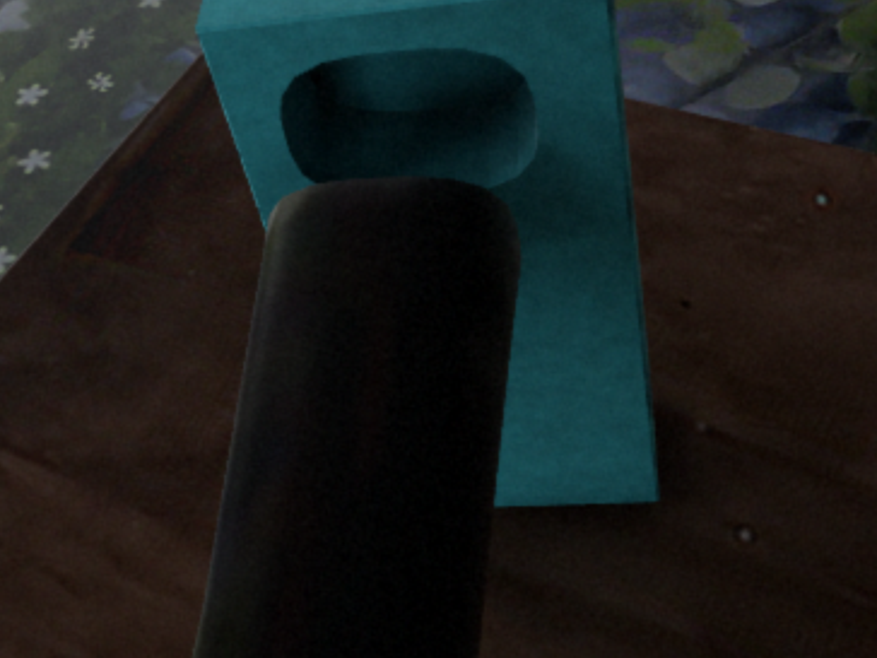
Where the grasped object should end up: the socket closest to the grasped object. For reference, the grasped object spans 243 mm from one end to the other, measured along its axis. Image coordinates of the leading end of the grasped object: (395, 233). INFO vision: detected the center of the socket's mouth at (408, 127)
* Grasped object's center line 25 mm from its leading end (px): (372, 404)
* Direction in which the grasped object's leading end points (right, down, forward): [0.14, -0.71, 0.69]
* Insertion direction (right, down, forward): [0.11, -0.71, 0.69]
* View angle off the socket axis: 42.1 degrees
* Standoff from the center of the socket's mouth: 14.1 mm
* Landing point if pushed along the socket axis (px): (402, 151)
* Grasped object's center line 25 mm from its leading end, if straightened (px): (380, 405)

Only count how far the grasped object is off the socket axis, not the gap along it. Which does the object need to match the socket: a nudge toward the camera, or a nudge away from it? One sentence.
It needs a nudge toward the camera.

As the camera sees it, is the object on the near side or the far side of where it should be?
the far side

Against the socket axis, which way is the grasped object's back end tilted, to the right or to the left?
Left

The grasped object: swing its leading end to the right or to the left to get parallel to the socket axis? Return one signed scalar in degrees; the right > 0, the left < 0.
-1.7
